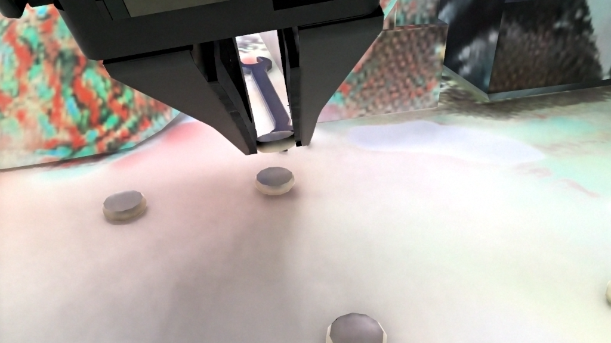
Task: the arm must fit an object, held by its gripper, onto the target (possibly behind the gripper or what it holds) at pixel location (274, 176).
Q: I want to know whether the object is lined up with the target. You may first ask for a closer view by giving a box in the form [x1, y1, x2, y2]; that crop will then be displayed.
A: [210, 120, 310, 220]
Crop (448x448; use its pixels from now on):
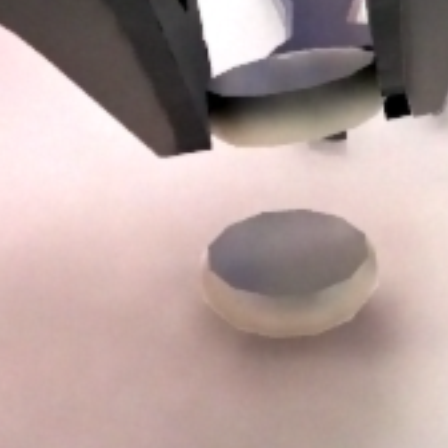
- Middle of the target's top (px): [288, 251]
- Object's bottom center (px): [299, 121]
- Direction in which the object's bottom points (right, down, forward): [0.16, 0.94, 0.30]
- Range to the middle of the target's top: 19.3 cm
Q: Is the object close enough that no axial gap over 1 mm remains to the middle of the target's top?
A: No
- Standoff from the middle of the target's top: 14.2 mm
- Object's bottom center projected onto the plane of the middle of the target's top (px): [308, 260]
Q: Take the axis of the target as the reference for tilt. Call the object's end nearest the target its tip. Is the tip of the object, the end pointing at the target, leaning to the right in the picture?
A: Yes
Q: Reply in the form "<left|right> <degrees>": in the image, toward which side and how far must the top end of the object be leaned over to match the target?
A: right 7.0
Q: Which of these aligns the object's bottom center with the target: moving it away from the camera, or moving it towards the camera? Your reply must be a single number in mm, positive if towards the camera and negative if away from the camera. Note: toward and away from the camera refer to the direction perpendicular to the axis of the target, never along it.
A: -1.8
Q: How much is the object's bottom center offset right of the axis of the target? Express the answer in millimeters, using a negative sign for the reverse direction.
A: 1.7
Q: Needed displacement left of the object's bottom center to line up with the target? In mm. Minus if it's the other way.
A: 1.7
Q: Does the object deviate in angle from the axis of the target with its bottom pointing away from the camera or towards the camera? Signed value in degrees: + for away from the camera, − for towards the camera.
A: -14.4
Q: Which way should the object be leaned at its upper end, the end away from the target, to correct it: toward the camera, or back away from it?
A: Toward the camera
